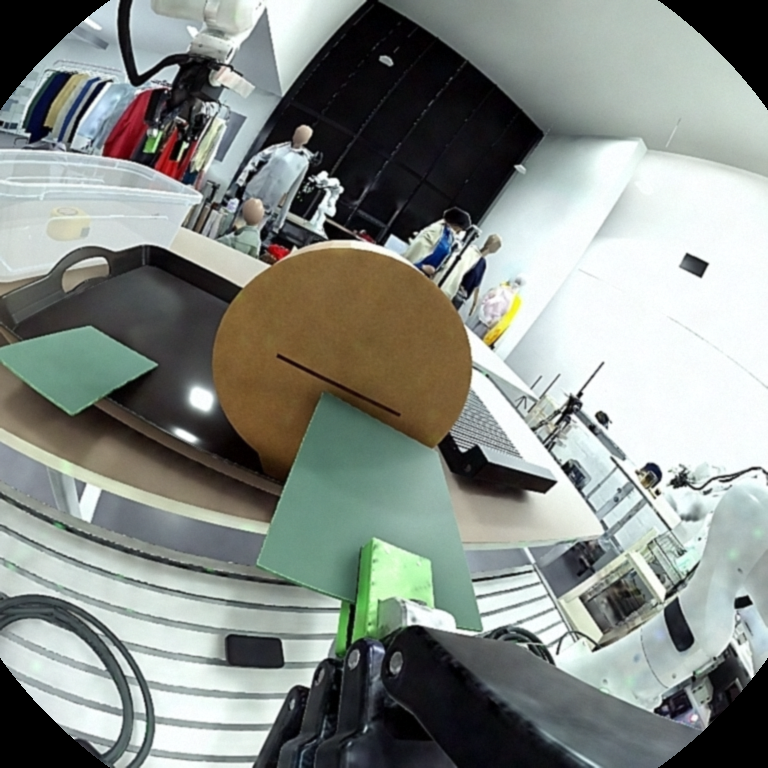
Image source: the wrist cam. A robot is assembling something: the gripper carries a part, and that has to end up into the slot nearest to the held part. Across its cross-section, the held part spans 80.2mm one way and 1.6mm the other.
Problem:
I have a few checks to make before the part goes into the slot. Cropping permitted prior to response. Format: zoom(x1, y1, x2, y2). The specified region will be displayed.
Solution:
zoom(190, 310, 570, 690)
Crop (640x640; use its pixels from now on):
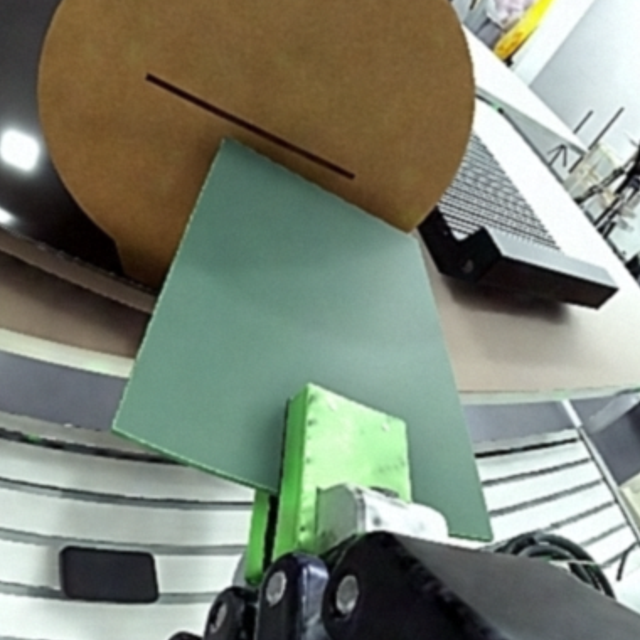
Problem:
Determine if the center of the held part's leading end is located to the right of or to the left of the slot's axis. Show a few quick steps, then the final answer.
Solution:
Leading end at (325,192), slot at (254,129)
Gap along the axis ≈ 5.9 mm
Pushed straight in, it lands at (323,182)
Its miss has a component of 65.5 px to the right
Scale that way ≈ 2.88 px/mm
Offset = 65.5 / 2.88 = 22.7 mm
Answer: Right
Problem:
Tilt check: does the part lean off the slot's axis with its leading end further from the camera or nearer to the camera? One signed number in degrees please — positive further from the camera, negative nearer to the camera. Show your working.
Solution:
If it were straight, the part would be seen about 37° from end-on
It's seen about 28° from end-on
Its rear end leans 37 - 28 = 9° nearer to the camera, so its leading end points further from the camera
Answer: +9
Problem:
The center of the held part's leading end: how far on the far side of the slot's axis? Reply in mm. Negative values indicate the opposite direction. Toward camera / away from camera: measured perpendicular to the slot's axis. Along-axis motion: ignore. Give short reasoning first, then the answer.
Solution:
Leading end at (325,192), slot at (254,129)
Gap along the axis ≈ 5.9 mm
Pushed straight in, it lands at (323,182)
Its miss has a component of 57.0 px further from the camera
Scale that way ≈ 2.41 px/mm
Offset = 57.0 / 2.41 = 23.7 mm
Answer: +23.7
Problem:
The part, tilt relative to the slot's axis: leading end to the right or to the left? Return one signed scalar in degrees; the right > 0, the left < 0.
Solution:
+4
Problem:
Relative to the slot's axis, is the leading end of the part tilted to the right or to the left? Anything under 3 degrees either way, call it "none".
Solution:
Right
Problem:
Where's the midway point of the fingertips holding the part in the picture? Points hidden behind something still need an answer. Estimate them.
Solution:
(332,422)
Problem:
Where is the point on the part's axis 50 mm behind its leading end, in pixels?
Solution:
(326,278)
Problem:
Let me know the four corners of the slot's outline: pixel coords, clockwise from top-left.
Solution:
(147,72), (356,175), (352,180), (144,79)
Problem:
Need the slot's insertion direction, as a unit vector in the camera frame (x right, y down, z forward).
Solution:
[-0.09, -0.49, 0.87]
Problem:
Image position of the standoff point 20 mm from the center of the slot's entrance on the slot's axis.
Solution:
(253,162)
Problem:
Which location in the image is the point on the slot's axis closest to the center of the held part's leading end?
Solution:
(254,138)
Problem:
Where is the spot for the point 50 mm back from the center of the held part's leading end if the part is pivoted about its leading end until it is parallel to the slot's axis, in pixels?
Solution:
(340,297)
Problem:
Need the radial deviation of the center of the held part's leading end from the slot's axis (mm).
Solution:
32.8 mm
